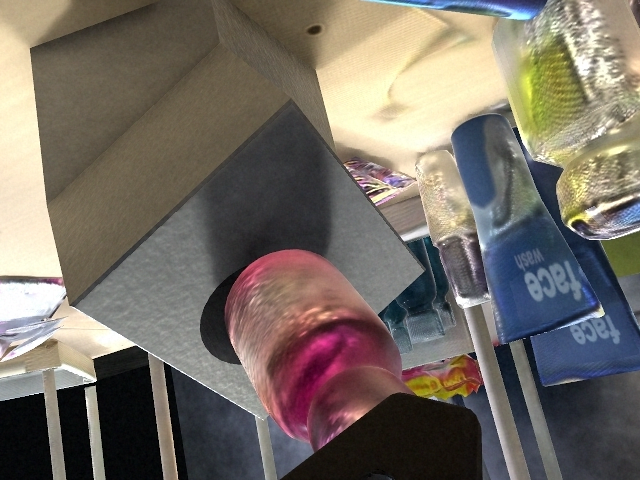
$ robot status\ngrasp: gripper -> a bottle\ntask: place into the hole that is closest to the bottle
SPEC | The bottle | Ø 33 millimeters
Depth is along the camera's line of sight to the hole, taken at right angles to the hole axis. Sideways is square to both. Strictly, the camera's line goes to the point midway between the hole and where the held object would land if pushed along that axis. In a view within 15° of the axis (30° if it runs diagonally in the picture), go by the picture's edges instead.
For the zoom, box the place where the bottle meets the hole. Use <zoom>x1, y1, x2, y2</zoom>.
<zoom>130, 100, 510, 480</zoom>
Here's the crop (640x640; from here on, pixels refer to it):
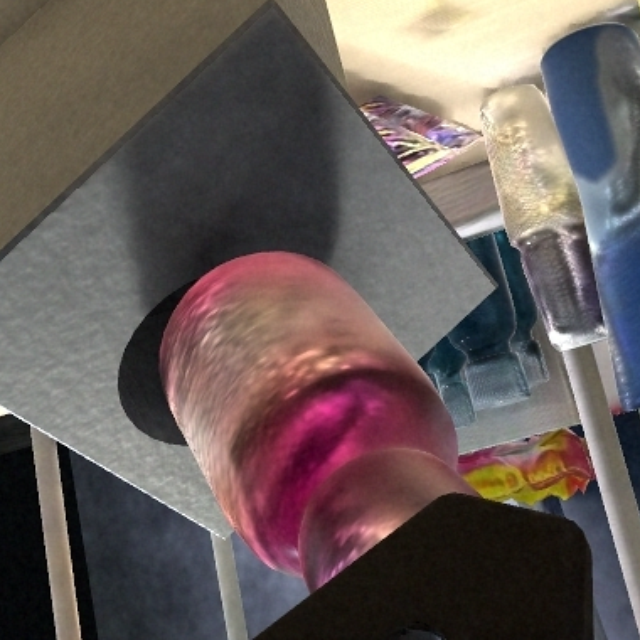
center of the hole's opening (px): (224, 359)
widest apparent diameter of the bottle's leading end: 197 px
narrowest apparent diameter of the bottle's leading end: 169 px
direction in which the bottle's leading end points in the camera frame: [-0.33, -0.32, 0.89]
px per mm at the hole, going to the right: 6.3
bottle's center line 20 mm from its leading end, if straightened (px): (313, 421)
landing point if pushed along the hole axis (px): (249, 328)
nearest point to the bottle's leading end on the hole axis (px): (232, 372)
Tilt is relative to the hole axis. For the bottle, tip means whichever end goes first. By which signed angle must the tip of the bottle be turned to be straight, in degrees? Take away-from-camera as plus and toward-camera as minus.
-14°
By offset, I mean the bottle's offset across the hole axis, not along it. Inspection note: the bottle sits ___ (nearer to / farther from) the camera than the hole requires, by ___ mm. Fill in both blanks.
Nearer to, 2.6 mm
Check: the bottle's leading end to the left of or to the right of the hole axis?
right
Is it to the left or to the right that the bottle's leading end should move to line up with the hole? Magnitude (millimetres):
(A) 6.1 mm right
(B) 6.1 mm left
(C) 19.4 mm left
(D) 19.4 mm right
B
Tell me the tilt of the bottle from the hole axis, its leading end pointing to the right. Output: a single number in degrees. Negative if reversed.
1
